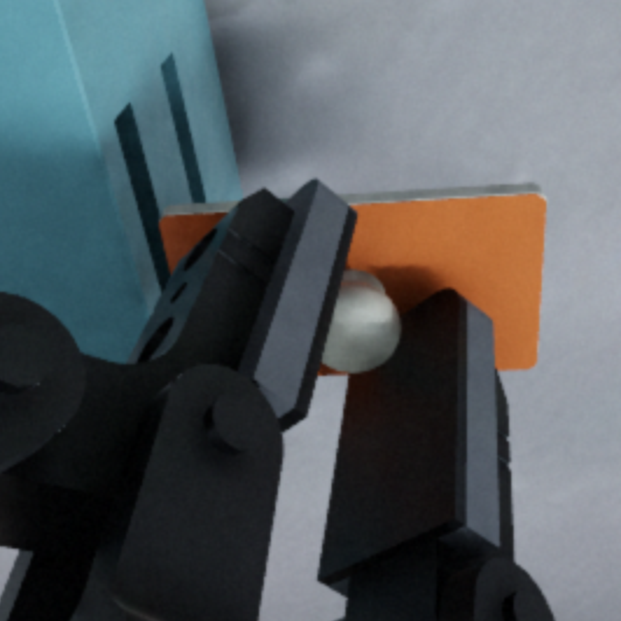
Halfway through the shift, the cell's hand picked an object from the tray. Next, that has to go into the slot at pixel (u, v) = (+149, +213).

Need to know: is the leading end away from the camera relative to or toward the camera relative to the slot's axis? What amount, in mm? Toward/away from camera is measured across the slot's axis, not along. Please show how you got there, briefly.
Leading end at (178, 297), slot at (149, 213)
Gap along the axis ≈ 5.2 mm
Pushed straight in, it lands at (146, 298)
Its miss has a component of 8.2 px toward the camera
Scale that way ≈ 2.41 px/mm
Offset = 8.2 / 2.41 = 3.4 mm
Answer: toward, 3.4 mm

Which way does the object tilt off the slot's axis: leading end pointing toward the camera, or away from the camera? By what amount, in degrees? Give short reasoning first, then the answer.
If it were straight, the object would be seen about 70° from end-on
It's seen about 74° from end-on
Its rear end leans 74 - 70 = 4° away from the camera, so its leading end points toward the camera
Answer: toward, 4 deg
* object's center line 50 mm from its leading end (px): (517, 282)
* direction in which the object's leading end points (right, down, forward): [-0.99, 0.05, 0.14]
